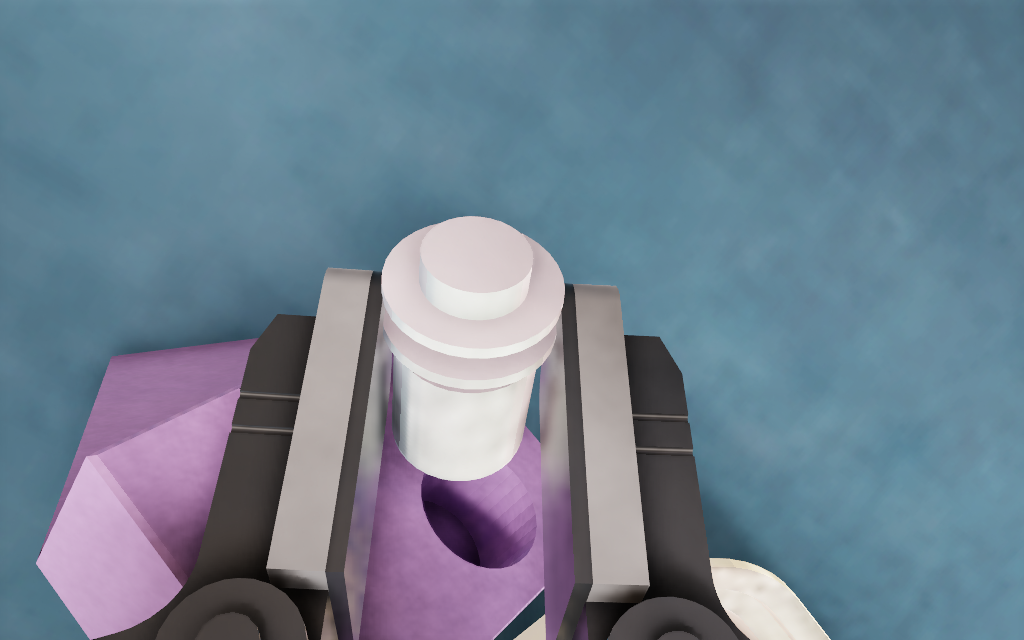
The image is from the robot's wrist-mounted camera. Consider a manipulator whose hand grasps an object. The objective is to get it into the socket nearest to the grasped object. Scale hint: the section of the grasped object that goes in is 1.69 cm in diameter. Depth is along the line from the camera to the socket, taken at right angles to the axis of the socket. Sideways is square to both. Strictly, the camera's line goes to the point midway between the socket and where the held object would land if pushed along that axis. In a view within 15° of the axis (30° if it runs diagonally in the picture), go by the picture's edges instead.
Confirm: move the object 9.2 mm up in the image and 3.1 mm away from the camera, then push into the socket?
Not yet. That move goes the wrong way. Tilt the object's rear end 21 degrees down in the image and 15 degrees away from the camera, pivoting on its leading end. Move the object 9.2 mm down in the image and 3.1 mm away from the camera. Then slide it straight in.
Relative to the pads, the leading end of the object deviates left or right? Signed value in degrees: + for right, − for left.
-2
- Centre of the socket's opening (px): (480, 505)
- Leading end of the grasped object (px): (457, 432)
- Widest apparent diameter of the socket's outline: 134 px
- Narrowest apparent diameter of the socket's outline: 99 px
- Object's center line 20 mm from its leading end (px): (468, 327)
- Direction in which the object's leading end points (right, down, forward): [-0.11, 0.69, 0.72]
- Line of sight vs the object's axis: 37 degrees
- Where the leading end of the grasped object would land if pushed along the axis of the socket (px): (421, 469)
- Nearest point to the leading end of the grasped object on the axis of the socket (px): (518, 470)
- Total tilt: 25 degrees
